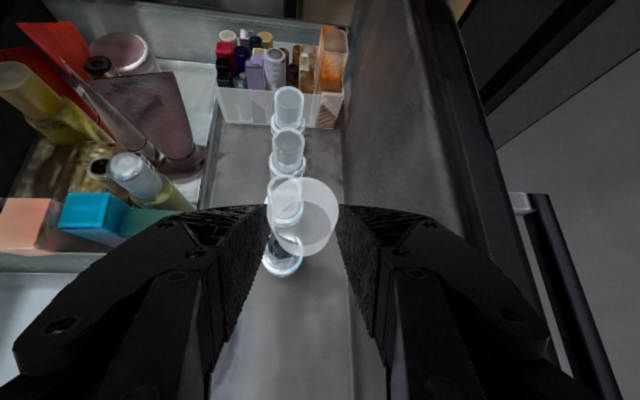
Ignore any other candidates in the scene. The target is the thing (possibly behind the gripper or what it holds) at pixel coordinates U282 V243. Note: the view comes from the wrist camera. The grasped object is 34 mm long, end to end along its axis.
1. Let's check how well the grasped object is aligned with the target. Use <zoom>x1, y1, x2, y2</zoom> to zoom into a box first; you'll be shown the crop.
<zoom>240, 170, 360, 290</zoom>
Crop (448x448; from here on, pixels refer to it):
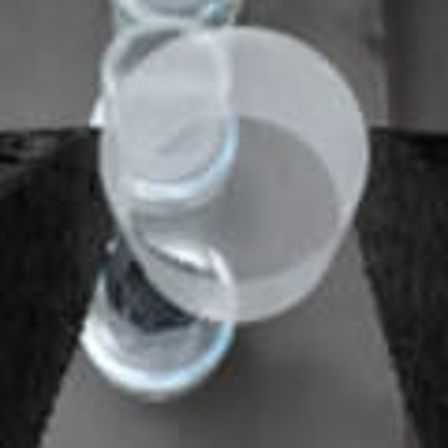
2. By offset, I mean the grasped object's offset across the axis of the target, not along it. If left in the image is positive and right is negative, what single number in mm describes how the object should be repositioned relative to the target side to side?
+11.1 mm
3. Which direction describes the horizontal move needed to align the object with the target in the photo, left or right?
Left
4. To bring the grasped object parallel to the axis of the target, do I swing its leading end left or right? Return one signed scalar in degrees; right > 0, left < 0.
-4.8
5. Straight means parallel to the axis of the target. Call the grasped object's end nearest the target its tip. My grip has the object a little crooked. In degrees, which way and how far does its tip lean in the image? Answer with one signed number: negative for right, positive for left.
-4.8°
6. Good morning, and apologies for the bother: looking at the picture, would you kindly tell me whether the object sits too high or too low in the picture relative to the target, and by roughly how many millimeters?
Too low, by 6.3 mm
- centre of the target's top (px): (159, 276)
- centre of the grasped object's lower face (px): (236, 215)
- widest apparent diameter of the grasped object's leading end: 211 px
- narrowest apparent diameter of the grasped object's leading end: 204 px
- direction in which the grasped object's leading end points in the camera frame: [-0.06, 0.34, 0.94]
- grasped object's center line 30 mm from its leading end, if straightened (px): (256, 149)
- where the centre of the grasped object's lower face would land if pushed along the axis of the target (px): (208, 305)
